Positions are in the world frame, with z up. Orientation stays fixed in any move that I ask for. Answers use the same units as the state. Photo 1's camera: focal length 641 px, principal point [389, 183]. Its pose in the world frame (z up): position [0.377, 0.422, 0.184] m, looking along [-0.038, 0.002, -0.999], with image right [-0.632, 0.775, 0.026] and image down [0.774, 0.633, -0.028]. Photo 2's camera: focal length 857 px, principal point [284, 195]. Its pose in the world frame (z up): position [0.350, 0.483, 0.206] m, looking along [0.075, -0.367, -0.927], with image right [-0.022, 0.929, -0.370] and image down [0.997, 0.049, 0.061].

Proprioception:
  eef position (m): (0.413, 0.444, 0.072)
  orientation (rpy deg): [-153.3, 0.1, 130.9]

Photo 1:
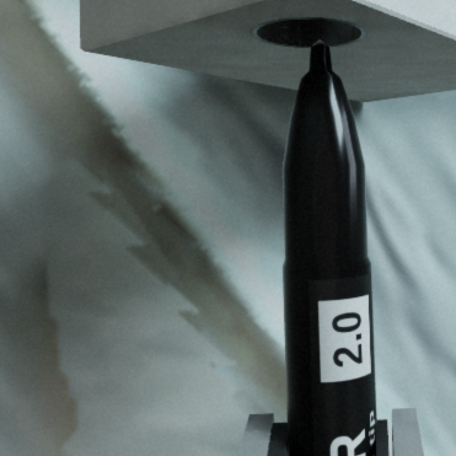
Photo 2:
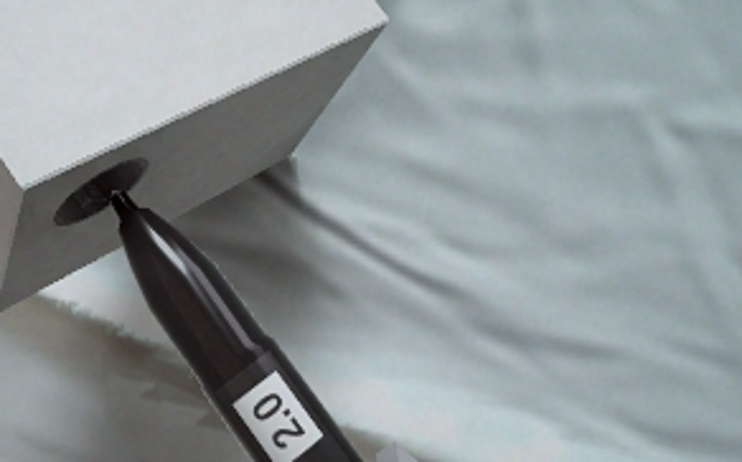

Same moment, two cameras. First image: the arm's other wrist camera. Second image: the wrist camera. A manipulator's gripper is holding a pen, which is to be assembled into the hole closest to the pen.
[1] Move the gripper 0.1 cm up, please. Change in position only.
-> (0.000, 0.000, 0.001)

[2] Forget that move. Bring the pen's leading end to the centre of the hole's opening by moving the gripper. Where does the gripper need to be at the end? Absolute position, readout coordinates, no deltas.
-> (0.413, 0.442, 0.073)
